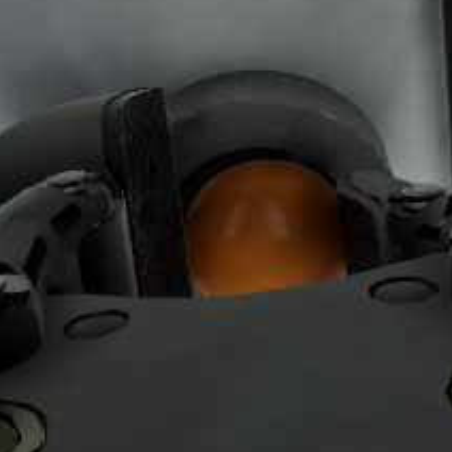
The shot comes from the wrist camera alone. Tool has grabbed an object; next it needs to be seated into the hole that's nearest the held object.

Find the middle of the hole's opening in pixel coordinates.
(257, 223)
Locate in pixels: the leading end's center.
(266, 225)
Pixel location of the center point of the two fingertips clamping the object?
(266, 227)
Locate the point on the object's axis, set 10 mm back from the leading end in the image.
(269, 263)
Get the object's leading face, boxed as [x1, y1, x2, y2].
[185, 157, 346, 288]
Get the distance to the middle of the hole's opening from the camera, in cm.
16.4 cm
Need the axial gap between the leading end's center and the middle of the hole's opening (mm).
3 mm
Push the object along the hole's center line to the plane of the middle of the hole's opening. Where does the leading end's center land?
(265, 216)
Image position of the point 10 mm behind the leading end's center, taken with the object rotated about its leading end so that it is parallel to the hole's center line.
(269, 264)
